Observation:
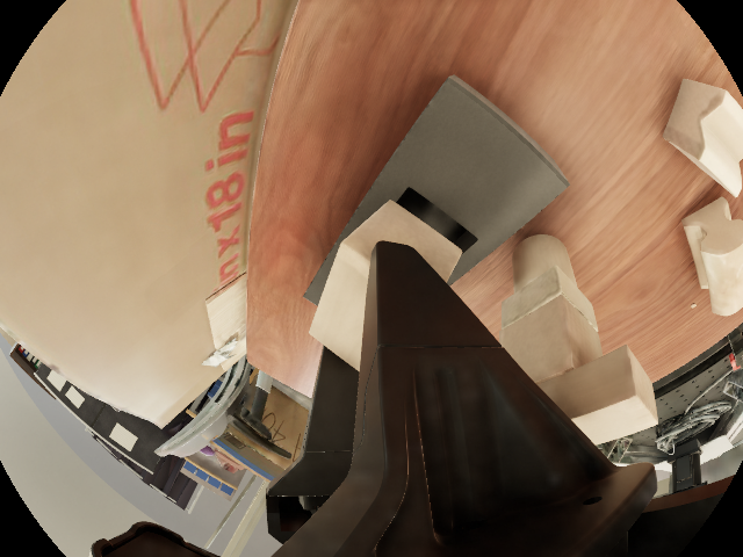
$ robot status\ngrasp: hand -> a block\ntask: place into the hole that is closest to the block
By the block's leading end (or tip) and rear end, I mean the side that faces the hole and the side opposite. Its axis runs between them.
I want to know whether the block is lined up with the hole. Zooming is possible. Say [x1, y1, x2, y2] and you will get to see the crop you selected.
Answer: [270, 100, 520, 350]
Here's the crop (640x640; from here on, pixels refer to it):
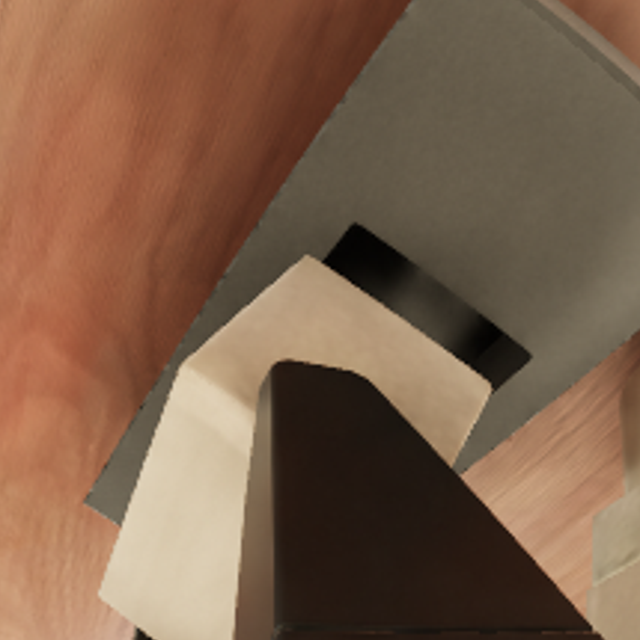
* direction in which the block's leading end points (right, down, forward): [0.50, -0.59, 0.63]
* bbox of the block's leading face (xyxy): [189, 250, 495, 583]
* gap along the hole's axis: 8 mm
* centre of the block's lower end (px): [312, 448]
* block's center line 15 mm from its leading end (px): [264, 509]
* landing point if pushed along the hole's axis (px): [326, 415]

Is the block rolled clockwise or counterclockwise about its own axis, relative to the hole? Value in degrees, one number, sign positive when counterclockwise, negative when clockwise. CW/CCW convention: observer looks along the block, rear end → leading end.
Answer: 8

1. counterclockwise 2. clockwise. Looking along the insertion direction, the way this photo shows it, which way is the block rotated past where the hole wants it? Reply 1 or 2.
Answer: 1
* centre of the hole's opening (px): [327, 415]
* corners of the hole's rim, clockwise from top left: [354, 220], [534, 356], [308, 548], [171, 460]
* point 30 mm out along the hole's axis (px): [271, 552]

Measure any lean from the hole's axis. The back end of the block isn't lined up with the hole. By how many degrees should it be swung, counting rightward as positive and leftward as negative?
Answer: +11°

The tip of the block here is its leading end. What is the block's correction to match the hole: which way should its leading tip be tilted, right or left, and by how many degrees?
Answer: Left, 11 degrees
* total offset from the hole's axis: 0 mm
